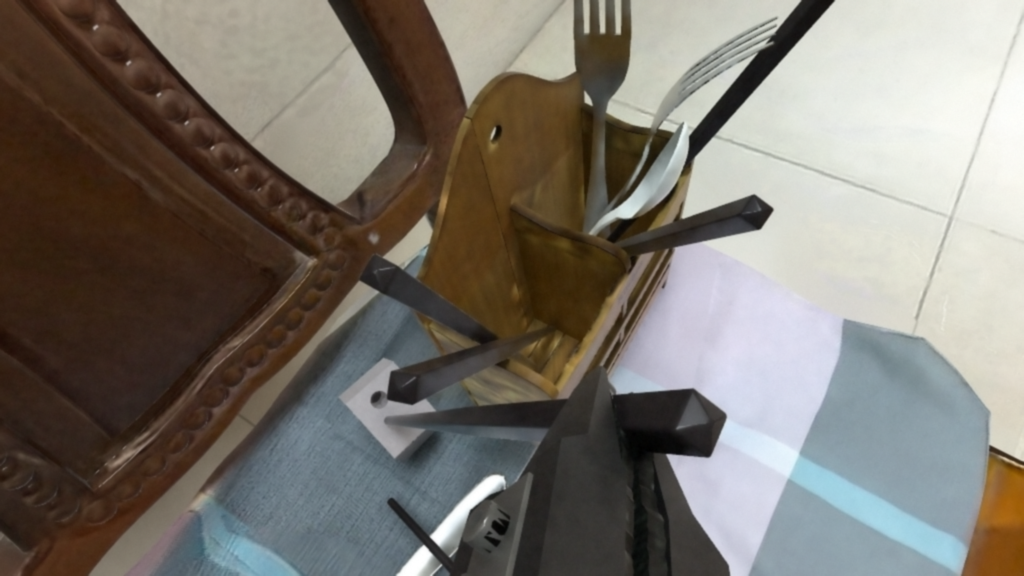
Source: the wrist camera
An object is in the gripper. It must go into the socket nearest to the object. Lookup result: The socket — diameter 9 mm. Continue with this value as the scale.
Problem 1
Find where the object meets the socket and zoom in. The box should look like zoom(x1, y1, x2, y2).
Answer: zoom(340, 360, 440, 460)
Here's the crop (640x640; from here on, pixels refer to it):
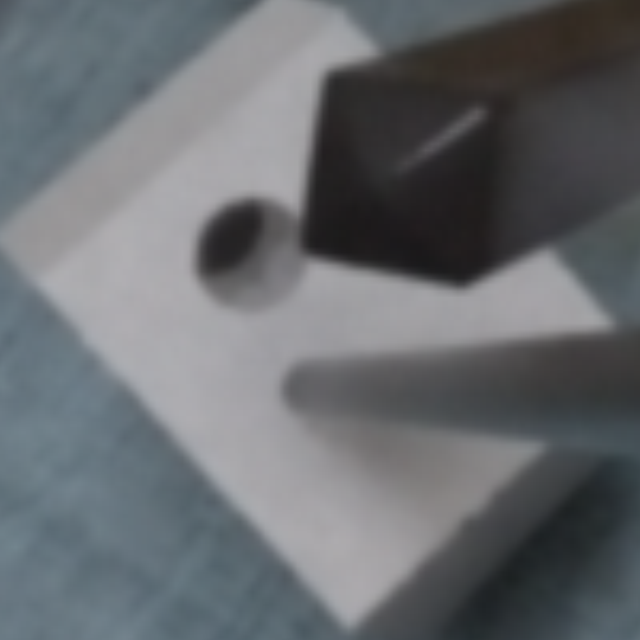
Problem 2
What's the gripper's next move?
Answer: Swing the object's back end 9.3° toward the bottom of the picture, pivoting on its leading end. Shift the object 3.8 mm to the left and 10.2 mm toward the top of the picture. Then guide it straight in.
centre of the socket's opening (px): (252, 255)
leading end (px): (307, 387)
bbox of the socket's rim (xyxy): [195, 198, 309, 312]
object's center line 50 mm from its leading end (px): (435, 388)
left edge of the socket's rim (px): (194, 258)
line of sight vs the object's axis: 9.7°
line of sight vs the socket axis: 12.7°
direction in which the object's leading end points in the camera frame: [-0.37, 0.21, 0.91]
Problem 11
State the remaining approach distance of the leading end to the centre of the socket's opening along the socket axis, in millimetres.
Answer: Unclear when looking along the axis: about 0 to 29 mm. A side view would settle it.
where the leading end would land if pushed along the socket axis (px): (298, 380)
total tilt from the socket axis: 9.3°
